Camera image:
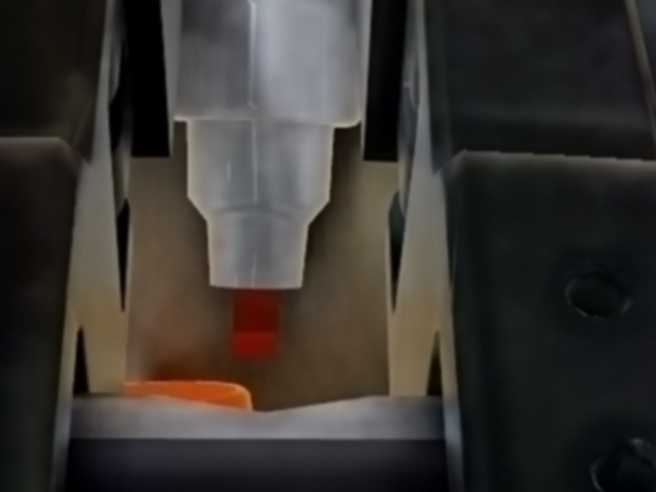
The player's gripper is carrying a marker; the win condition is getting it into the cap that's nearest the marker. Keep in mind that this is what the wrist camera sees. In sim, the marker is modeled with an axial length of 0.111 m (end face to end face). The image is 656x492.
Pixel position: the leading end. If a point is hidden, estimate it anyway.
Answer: (253, 358)
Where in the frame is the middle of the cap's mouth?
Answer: (153, 393)
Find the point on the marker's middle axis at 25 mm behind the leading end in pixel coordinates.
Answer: (263, 49)
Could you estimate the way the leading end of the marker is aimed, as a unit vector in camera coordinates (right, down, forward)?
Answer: [-0.04, 1.00, 0.02]
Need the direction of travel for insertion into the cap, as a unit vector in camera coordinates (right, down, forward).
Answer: [0.02, 1.00, 0.02]
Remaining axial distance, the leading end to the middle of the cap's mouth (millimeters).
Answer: 2.3 mm
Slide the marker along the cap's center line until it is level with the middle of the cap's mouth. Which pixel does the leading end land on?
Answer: (254, 386)
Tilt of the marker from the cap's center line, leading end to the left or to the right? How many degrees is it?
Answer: Left, 3°
